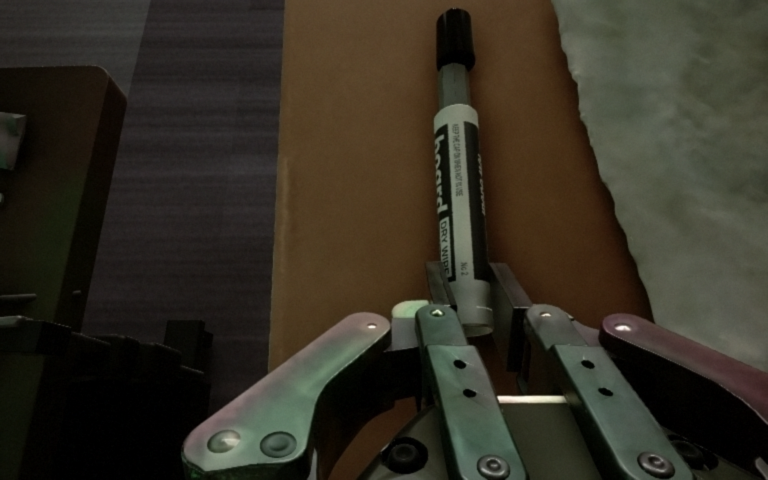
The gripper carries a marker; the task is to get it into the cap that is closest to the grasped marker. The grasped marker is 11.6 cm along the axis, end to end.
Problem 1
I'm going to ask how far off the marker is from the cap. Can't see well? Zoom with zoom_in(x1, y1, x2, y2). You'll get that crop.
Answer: zoom_in(400, 50, 520, 170)
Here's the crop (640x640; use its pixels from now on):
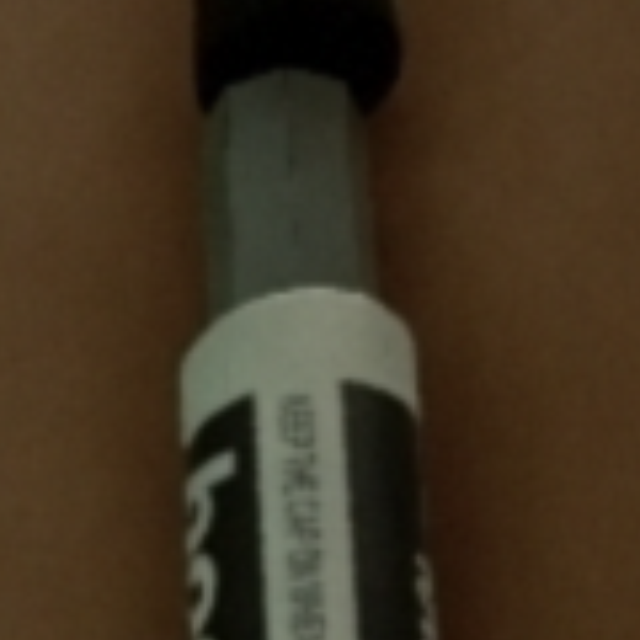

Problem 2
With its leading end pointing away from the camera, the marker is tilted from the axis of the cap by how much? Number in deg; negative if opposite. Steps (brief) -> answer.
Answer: If it were straight, the marker would be seen about 49° from end-on
It's seen about 47° from end-on
Its tail end leans 49 - 47 = 2° toward the camera, so its leading end points away from the camera
=> 2

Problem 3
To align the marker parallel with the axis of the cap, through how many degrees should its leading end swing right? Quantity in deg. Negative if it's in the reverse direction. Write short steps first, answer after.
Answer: Leading end at (282, 126)
30 mm back along its center line: (299, 419)
If it were straight, that would be at (297, 426)
The difference has a component of 2.2 px right
At about 12.8 px/mm, that's 2.2 / 12.8 = 0.2 mm
Its tail end leans asin(0.2 / 30) = 0° that way
=> 0
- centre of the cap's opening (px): (297, 75)
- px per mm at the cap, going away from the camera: 8.6
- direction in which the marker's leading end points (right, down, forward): [0.01, -0.91, 0.40]
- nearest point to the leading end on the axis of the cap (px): (299, 106)
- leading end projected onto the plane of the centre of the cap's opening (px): (280, 95)
